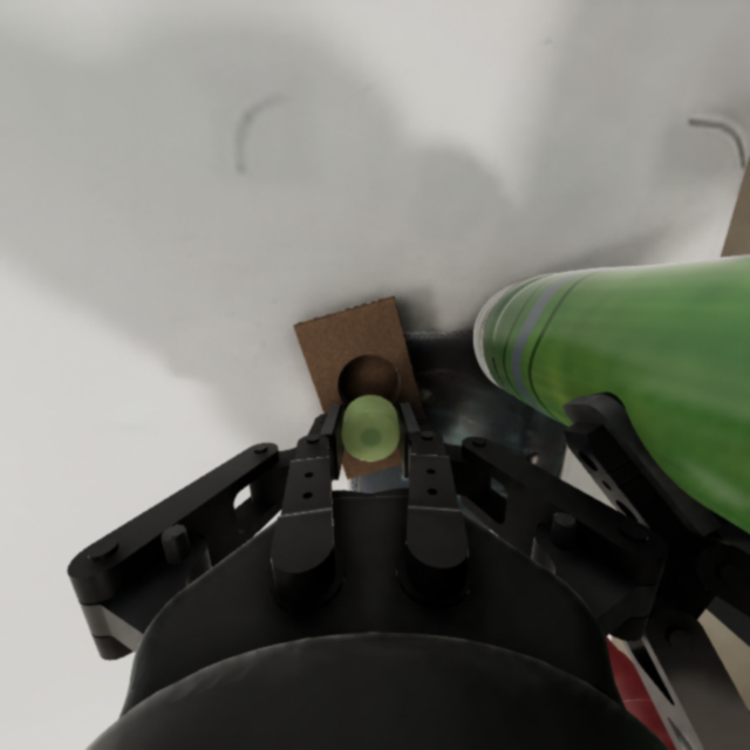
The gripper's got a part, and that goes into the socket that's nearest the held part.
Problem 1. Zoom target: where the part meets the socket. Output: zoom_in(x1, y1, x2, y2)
zoom_in(290, 320, 470, 500)
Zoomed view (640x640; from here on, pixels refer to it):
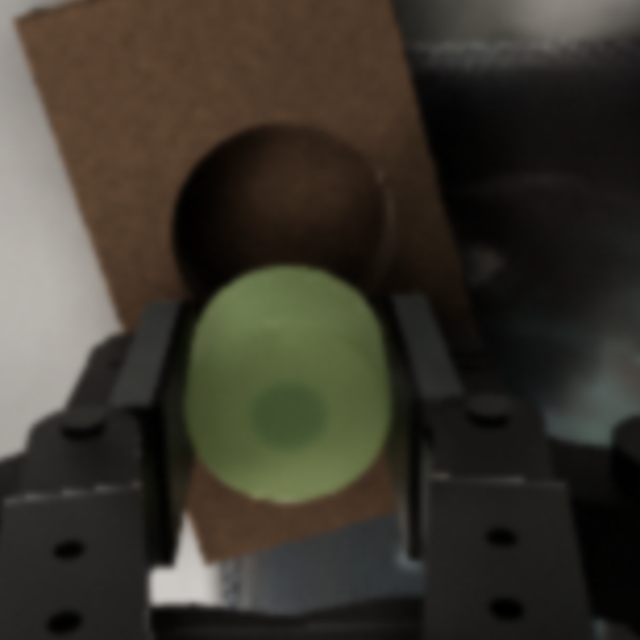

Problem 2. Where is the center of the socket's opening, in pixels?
[284, 233]

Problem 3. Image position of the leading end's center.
[288, 354]

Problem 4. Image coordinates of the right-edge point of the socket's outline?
[395, 214]

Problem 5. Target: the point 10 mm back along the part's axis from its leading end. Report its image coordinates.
[288, 387]

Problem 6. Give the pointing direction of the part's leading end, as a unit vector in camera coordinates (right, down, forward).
[-0.02, -0.32, 0.95]

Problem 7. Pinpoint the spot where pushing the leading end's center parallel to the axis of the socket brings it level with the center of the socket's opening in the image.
[285, 340]

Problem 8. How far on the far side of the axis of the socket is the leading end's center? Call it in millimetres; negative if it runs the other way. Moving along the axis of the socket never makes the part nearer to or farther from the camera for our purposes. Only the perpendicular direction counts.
17.3

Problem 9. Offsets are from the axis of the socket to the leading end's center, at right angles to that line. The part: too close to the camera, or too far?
Too far
